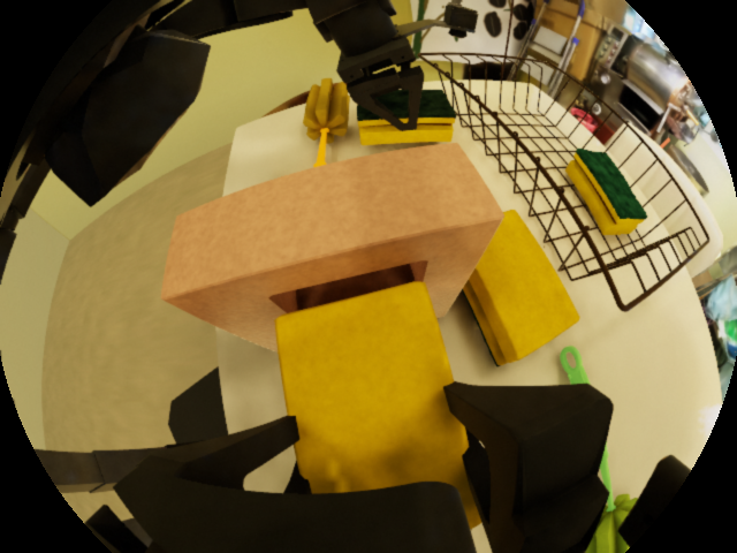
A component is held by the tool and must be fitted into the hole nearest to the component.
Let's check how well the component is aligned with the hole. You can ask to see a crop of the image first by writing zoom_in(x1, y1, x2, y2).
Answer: zoom_in(180, 233, 500, 553)
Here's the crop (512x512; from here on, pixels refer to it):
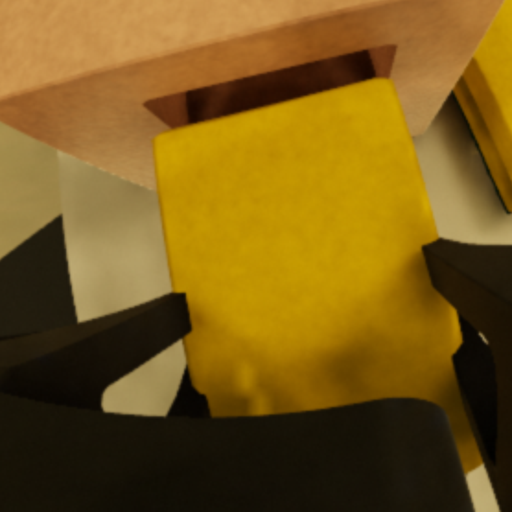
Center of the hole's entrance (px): (277, 103)
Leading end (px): (280, 123)
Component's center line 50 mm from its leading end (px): (317, 296)
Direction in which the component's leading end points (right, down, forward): [-0.21, -0.89, 0.41]
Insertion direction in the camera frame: [-0.21, -0.88, 0.43]
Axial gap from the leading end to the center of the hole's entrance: 4.2 mm
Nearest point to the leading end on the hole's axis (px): (280, 116)
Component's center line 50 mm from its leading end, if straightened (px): (318, 297)
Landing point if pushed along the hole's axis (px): (278, 110)
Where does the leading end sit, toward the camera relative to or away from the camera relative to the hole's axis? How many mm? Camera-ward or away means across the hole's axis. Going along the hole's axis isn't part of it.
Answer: Away, 6.0 mm
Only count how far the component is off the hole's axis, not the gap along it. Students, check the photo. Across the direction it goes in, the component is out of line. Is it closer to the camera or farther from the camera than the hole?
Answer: Farther
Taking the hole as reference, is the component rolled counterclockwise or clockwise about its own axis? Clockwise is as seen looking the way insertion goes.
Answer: Counterclockwise
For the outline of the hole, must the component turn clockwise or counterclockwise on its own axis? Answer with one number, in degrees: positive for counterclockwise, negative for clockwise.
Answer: -5.3
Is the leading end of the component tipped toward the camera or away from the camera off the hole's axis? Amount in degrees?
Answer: Toward, 1.1 deg
